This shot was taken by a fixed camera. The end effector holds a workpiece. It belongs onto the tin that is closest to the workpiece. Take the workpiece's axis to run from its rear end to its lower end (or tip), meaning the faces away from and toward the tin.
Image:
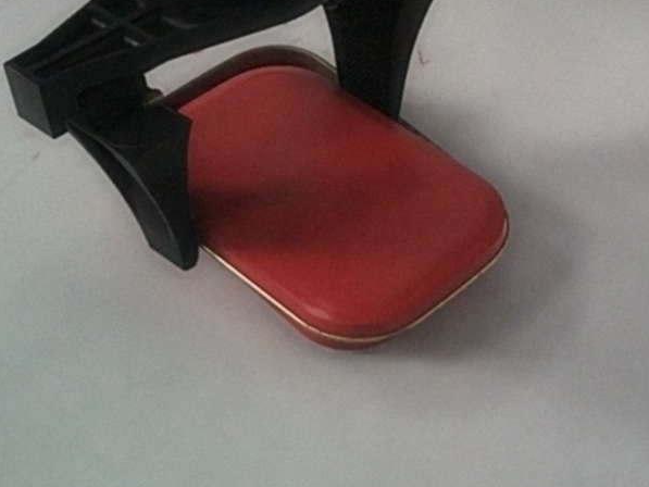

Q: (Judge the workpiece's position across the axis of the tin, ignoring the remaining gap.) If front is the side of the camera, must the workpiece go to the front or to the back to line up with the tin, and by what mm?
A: To the back, 22.3 mm.
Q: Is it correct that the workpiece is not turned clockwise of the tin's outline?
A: Yes
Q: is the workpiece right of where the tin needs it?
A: yes
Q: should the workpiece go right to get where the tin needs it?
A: no
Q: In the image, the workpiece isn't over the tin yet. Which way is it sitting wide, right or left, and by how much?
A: Right, 1.5 mm
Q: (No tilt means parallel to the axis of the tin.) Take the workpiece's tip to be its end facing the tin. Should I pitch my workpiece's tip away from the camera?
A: Yes.
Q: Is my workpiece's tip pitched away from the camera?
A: No.
